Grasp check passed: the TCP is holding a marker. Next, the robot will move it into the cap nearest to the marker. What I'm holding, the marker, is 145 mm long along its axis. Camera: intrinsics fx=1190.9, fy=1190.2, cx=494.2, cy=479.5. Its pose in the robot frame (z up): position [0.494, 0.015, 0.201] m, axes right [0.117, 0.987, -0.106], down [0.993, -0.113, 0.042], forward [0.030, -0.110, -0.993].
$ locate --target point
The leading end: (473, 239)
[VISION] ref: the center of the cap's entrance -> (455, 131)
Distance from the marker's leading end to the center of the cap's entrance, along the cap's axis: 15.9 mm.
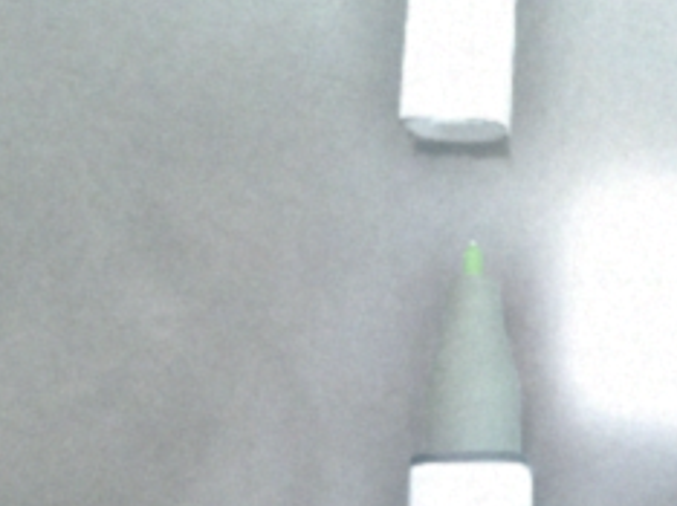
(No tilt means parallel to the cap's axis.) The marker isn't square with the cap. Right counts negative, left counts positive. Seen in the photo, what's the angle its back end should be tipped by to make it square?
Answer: 2.8°

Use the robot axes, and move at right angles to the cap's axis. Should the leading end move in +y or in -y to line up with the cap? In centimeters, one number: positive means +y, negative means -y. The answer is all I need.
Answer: -0.46

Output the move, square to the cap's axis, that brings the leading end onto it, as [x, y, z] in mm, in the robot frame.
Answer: [-0.8, -4.6, -9.8]

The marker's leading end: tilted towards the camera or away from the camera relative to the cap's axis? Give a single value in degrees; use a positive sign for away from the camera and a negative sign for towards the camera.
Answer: 15.5

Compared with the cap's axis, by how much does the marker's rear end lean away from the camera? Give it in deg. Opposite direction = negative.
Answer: -15.5

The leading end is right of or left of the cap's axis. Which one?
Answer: Right

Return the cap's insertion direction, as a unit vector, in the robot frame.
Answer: [-0.98, 0.18, 0.00]

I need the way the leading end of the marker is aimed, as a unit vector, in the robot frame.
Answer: [-0.96, 0.09, -0.26]

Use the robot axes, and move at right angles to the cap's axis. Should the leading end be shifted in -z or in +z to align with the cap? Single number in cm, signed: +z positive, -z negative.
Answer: -0.98

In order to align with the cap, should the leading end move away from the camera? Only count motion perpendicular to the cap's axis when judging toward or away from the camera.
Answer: Yes

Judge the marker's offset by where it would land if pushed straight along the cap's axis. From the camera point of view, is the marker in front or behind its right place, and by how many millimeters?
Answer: In front, 10.4 mm
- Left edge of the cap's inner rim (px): (408, 128)
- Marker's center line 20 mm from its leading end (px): (472, 390)
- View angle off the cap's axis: 76.7°
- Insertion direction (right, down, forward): [0.06, -1.00, -0.05]
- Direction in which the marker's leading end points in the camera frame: [0.00, -0.98, 0.22]
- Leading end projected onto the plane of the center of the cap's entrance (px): (480, 113)
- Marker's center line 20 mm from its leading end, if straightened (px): (463, 396)
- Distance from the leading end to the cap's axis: 1.09 cm
